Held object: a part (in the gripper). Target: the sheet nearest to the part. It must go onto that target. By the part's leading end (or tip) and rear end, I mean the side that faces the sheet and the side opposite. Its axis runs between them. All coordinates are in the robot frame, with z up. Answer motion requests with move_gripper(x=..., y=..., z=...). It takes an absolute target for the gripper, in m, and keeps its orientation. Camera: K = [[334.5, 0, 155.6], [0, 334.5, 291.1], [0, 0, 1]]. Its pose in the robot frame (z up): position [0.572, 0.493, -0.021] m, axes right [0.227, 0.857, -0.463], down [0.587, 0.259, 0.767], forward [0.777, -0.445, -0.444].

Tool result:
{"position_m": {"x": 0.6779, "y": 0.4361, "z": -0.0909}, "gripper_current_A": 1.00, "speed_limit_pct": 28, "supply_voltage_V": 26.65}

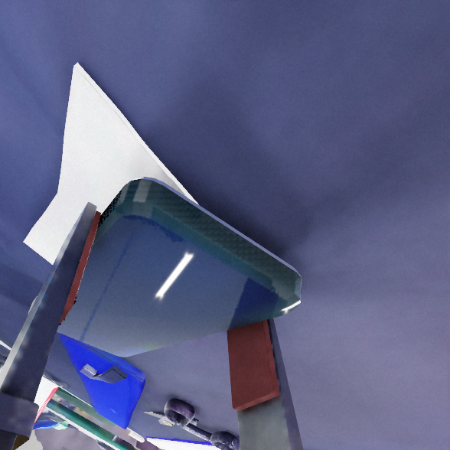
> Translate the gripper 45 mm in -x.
move_gripper(x=0.6329, y=0.4361, z=-0.0909)
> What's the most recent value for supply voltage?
26.65 V
